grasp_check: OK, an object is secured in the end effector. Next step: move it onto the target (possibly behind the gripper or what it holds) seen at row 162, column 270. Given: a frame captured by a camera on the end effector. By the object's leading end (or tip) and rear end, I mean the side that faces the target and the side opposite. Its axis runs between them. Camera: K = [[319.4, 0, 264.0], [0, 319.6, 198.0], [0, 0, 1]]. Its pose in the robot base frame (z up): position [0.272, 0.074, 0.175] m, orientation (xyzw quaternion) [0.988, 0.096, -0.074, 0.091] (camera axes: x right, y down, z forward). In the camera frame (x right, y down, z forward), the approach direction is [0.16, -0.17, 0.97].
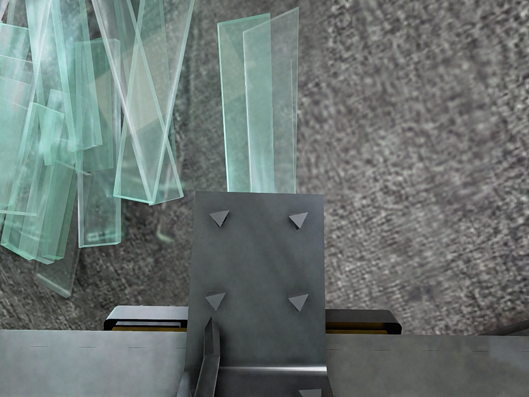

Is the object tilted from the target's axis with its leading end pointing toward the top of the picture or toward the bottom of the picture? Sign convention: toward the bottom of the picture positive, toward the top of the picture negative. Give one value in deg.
+2.1
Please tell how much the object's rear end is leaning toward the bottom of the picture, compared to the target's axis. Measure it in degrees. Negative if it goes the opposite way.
-2.1
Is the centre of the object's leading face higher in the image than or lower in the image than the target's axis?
Higher
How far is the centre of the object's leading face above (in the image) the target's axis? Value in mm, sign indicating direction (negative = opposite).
+4.6
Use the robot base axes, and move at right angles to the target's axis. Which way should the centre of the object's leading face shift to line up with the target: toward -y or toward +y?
-y
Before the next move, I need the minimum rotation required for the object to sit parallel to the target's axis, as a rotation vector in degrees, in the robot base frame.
[2, 0, 0]
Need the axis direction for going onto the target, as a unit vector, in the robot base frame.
[0.00, 0.00, -1.00]
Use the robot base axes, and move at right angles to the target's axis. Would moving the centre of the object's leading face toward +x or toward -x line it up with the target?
+x
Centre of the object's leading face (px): [251, 153]
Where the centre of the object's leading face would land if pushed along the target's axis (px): [255, 153]
